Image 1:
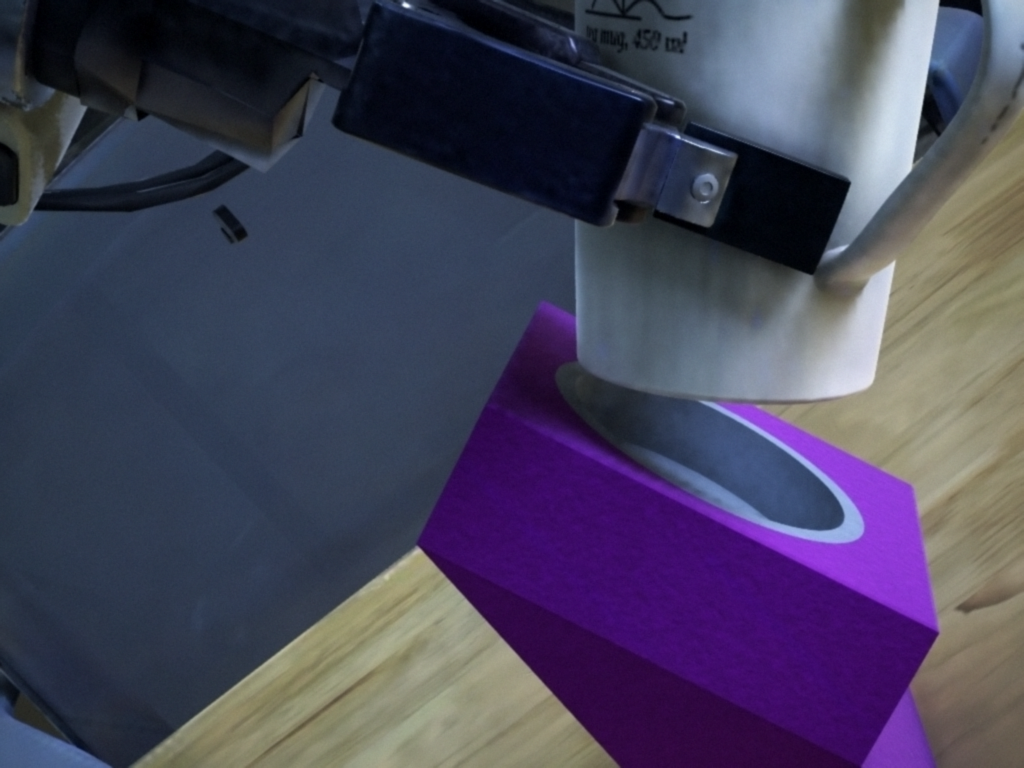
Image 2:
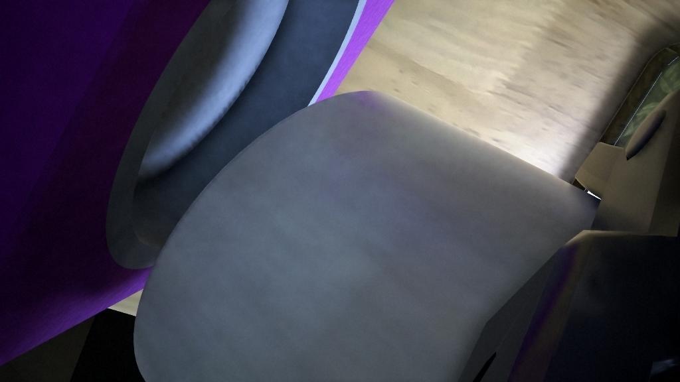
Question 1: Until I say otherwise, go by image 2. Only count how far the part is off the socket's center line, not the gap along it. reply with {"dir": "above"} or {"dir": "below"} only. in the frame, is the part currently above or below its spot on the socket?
{"dir": "below"}
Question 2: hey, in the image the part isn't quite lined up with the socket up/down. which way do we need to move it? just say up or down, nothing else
up
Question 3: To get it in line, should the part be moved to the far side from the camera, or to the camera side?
To the far side from the camera, 2.7 mm.
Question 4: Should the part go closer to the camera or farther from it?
Farther
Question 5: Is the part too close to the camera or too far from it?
Too close
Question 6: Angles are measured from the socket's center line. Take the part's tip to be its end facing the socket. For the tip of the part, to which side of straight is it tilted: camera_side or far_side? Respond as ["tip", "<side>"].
["tip", "far_side"]
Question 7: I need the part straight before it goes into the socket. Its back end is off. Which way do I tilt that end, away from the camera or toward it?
Away from the camera.
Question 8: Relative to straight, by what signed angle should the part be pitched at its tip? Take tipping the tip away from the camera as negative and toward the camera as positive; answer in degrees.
+22.6°
